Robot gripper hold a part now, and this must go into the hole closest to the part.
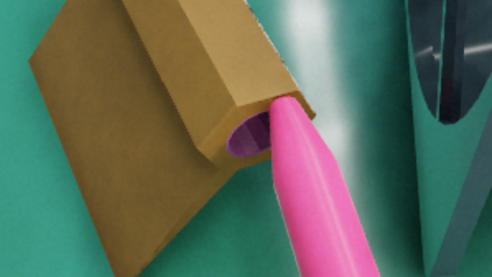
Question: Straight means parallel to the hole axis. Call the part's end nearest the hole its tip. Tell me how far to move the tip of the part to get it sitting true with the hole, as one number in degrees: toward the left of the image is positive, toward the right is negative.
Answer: 9°
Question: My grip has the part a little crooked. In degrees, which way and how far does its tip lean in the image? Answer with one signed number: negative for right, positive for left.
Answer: -9°
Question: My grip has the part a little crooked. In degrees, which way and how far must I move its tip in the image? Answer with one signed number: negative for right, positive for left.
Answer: 9°
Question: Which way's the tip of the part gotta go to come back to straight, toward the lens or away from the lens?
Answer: Toward
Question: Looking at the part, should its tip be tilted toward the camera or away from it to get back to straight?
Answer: toward
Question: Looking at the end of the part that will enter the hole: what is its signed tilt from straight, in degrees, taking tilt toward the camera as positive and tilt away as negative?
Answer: -8°
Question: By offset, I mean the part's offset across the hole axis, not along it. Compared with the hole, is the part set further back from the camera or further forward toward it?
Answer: Further forward
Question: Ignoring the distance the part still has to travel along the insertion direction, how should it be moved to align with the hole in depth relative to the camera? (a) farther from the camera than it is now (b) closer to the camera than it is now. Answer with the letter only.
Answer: a
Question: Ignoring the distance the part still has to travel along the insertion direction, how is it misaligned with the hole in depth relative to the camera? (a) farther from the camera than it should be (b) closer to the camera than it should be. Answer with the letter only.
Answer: b
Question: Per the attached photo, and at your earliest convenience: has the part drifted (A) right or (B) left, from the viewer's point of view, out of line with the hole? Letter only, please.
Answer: A
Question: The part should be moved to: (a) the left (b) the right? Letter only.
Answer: a
